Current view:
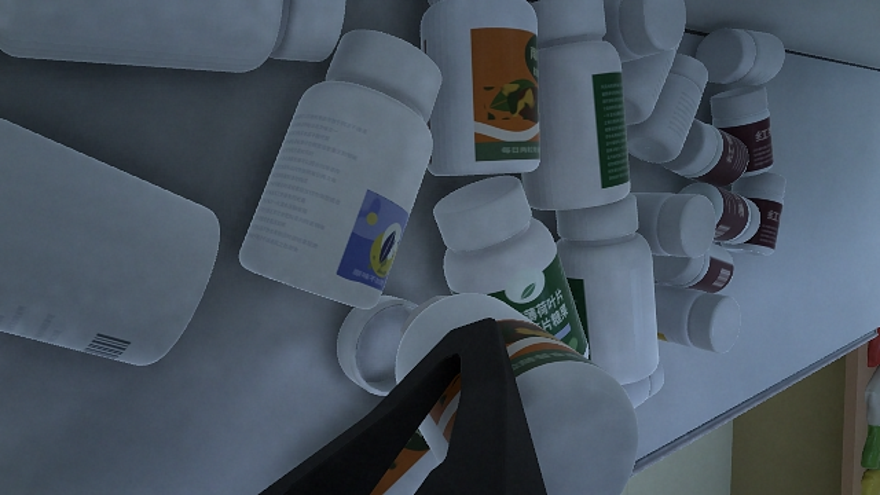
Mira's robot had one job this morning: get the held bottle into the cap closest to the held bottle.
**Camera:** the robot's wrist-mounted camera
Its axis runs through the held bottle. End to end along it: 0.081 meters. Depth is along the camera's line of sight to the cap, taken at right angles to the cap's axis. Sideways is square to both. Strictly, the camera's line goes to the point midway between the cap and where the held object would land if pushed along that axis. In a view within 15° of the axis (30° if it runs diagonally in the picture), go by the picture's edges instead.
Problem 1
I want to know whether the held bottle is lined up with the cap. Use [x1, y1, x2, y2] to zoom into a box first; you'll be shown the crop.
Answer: [240, 5, 730, 495]
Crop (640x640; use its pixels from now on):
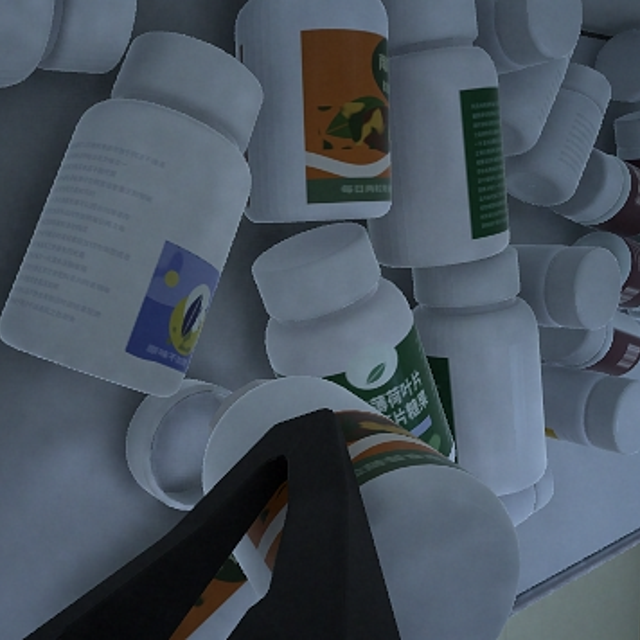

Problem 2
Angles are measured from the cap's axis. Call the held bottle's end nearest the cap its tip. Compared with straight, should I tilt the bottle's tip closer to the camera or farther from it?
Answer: Closer to the camera.

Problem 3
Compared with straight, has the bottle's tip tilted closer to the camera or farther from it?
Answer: Farther from the camera.

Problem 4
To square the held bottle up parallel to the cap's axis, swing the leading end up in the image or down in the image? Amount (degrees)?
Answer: down, 13 degrees

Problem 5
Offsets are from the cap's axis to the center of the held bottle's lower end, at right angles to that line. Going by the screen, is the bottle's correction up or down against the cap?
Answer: The correction is down on the screen.

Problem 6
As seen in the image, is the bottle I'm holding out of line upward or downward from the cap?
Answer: upward

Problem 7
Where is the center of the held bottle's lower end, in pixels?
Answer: (265, 436)

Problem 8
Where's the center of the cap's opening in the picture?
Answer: (202, 448)

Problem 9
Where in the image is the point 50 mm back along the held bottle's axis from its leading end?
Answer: (343, 520)

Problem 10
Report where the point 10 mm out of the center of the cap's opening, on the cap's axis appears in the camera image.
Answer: (219, 456)

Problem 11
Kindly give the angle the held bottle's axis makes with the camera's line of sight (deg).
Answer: 29 degrees

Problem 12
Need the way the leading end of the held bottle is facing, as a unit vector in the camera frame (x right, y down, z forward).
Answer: [-0.33, -0.21, 0.92]

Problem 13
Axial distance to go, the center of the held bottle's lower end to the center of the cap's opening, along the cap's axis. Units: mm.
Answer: 29.2 mm

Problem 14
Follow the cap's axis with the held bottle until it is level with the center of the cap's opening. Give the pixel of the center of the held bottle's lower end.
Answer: (210, 415)

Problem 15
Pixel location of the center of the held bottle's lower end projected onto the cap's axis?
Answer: (256, 473)
